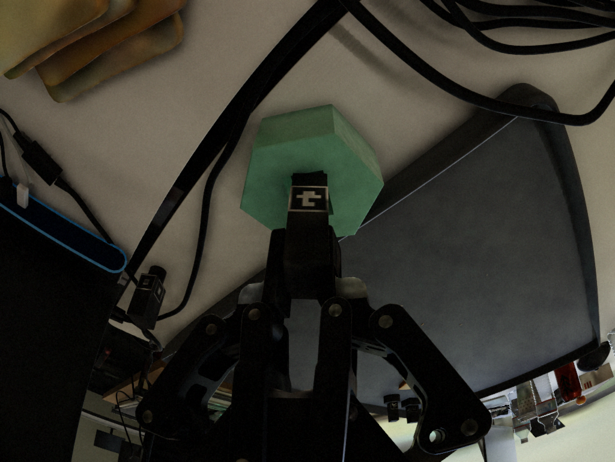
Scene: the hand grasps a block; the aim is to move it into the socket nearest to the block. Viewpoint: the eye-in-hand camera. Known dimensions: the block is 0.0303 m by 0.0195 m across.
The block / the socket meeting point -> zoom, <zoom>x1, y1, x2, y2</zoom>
<zoom>170, 100, 400, 330</zoom>
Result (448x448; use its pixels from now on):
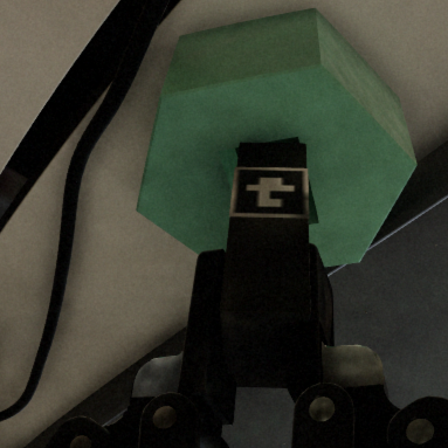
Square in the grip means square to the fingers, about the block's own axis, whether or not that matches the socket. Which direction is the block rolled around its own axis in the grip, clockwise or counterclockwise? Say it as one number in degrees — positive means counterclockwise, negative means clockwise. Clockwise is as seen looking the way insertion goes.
-13.6
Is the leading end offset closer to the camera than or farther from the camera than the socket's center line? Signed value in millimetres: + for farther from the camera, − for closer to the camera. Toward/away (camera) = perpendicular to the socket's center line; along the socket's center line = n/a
-8.3
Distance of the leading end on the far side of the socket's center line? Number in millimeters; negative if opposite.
-8.3
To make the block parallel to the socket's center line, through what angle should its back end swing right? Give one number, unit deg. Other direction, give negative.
0.4
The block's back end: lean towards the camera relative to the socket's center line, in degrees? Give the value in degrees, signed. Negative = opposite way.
0.3
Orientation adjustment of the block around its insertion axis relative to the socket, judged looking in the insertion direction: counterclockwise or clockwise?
counterclockwise
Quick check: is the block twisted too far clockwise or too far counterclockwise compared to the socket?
clockwise
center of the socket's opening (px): (271, 188)
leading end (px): (272, 168)
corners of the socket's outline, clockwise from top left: (217, 150), (298, 136), (319, 223), (247, 234)
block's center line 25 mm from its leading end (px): (270, 225)
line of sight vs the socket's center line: 40.1°
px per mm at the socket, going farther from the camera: 2.5
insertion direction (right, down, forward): [0.02, -0.72, 0.69]
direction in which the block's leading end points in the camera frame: [0.03, -0.72, 0.69]
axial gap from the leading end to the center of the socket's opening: 0.5 mm
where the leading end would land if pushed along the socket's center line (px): (272, 167)
